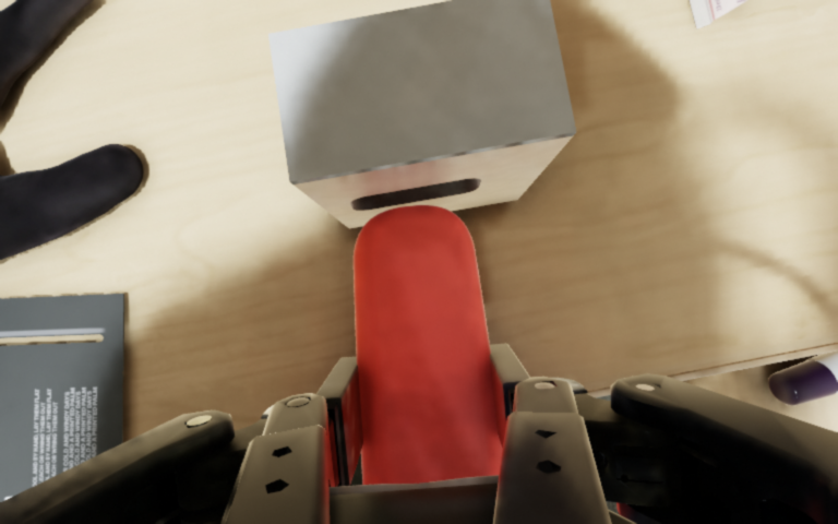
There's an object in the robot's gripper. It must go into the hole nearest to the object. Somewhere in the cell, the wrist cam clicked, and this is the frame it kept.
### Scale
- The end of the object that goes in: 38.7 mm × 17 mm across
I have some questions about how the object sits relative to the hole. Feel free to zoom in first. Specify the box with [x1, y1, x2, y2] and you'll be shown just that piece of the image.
[200, 54, 670, 524]
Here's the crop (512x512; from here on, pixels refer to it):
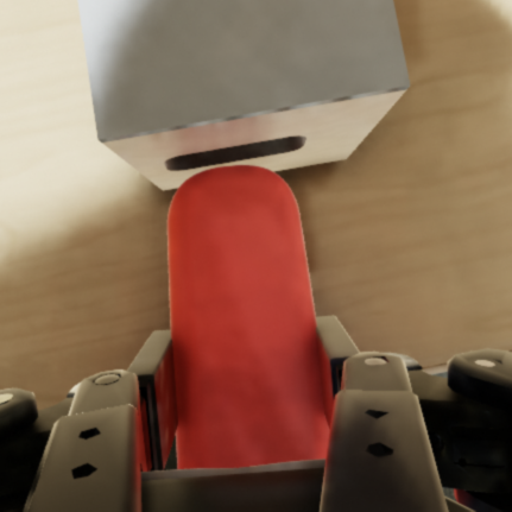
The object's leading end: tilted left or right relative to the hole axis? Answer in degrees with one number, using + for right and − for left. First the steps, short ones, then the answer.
Leading end at (228, 169)
50 mm back along its center line: (245, 348)
If it were straight, that would be at (258, 346)
The difference has a component of 12.6 px left
At about 3.64 px/mm, that's 12.6 / 3.64 = 3.5 mm
Its back end leans asin(3.5 / 50) = 4° that way, so its leading end points right
So: 4
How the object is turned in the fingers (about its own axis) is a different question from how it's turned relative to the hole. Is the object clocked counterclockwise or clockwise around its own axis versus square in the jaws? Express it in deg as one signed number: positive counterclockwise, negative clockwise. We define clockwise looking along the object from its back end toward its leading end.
1
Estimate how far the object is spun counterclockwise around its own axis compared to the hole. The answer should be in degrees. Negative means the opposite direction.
1
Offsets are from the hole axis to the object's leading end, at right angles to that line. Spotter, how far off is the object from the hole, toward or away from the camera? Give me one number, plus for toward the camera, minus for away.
-2.4 mm
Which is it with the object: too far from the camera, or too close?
Too far from the camera, 2.4 mm.
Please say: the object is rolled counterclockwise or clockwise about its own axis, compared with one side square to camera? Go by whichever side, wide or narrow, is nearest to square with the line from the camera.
counterclockwise
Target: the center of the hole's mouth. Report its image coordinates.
(234, 154)
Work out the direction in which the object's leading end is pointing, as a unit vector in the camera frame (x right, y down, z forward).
[-0.10, -0.99, 0.08]
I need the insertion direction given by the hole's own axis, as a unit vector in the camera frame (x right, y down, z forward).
[-0.16, -0.98, 0.08]
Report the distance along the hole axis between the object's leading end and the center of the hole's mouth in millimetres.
3.5 mm
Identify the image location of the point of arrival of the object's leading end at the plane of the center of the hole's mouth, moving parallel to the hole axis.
(226, 157)
